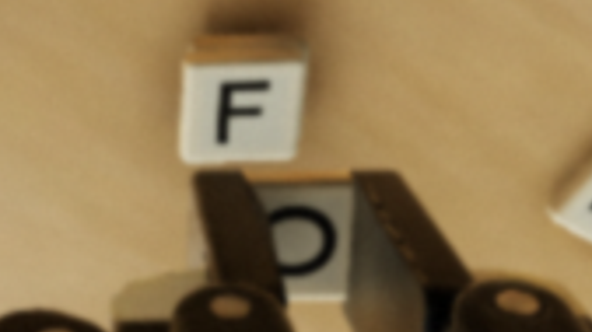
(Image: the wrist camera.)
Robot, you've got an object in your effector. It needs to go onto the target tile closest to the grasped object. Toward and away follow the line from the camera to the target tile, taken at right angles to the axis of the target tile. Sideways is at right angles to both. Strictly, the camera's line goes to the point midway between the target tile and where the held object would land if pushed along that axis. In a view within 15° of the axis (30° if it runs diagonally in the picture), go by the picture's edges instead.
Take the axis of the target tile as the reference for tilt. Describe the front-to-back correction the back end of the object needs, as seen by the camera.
Leaning away from the camera

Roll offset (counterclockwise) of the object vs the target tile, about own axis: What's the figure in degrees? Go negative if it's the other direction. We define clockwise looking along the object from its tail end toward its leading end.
-0.4

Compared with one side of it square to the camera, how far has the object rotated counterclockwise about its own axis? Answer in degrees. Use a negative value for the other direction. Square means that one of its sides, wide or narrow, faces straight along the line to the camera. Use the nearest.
-24.1

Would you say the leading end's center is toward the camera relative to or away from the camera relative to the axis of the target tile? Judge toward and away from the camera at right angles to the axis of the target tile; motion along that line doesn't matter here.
Away

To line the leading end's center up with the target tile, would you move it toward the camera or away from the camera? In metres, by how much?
Toward, 0.0054 m
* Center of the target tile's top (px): [243, 112]
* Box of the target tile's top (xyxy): [181, 57, 309, 166]
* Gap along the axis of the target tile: 0.0243 m
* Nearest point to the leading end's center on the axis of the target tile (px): [277, 200]
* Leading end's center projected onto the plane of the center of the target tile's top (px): [254, 139]
